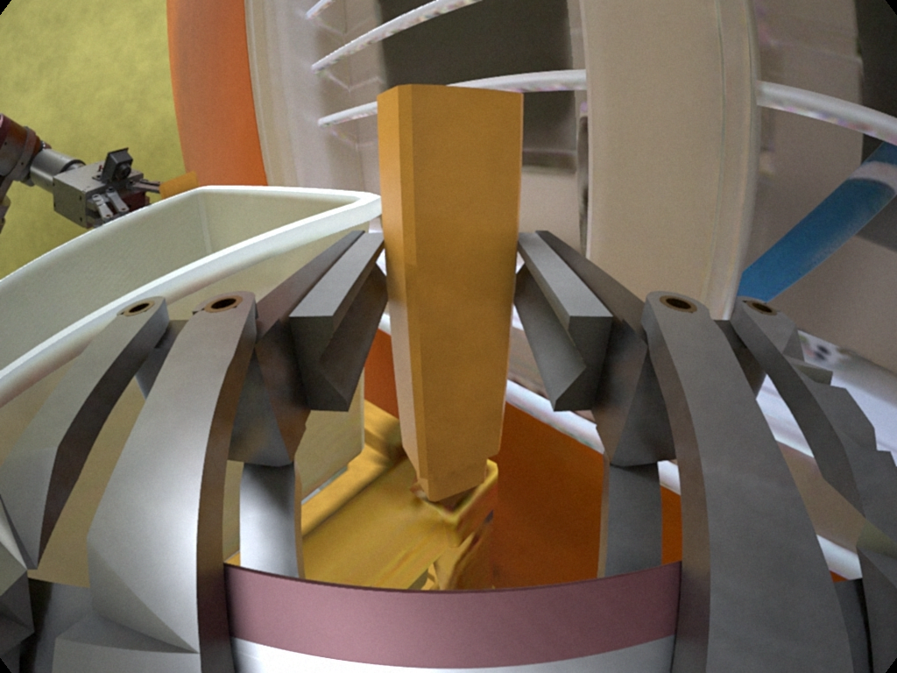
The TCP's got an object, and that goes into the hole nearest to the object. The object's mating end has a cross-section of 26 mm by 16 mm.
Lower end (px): [451, 479]
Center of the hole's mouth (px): [453, 478]
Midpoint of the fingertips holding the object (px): [450, 260]
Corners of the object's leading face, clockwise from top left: [415, 476], [469, 457], [487, 481], [430, 503]
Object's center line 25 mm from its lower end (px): [451, 438]
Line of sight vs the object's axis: 39°
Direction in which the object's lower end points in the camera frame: [0.01, 0.87, 0.49]
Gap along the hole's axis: 6.3 mm
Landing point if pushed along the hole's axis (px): [452, 487]

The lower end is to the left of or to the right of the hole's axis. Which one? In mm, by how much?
1.0 mm left

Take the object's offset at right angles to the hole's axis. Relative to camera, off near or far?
Near

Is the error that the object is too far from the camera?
No

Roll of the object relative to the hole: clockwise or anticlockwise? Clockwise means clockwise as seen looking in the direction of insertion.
Clockwise

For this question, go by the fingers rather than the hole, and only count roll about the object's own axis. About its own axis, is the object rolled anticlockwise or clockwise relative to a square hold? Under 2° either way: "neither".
Anticlockwise

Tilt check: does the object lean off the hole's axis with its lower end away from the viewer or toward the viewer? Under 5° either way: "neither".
neither

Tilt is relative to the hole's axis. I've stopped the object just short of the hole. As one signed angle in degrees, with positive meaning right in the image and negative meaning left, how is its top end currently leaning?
5°

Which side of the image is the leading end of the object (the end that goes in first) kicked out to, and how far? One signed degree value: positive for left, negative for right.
5°
